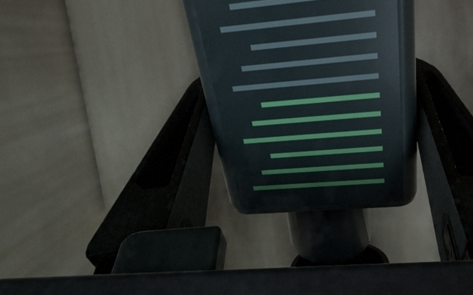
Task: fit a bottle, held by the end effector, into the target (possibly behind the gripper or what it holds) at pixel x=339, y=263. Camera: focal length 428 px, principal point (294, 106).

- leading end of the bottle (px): (330, 233)
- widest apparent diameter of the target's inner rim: 88 px
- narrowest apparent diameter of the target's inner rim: 47 px
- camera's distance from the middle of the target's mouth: 16.6 cm
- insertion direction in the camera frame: [0.12, 0.98, 0.17]
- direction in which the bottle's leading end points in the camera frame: [0.13, 0.90, 0.42]
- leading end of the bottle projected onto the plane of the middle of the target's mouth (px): (332, 252)

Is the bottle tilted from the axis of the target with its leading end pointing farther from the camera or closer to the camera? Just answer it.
farther

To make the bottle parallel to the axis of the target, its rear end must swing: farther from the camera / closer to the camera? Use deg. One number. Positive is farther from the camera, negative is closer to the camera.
15.0

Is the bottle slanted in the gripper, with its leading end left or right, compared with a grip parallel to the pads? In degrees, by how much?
0.9° right

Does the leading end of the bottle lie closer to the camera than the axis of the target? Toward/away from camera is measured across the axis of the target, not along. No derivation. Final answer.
no

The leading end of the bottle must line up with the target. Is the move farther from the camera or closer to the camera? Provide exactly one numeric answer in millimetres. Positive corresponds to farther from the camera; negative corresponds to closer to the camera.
-9
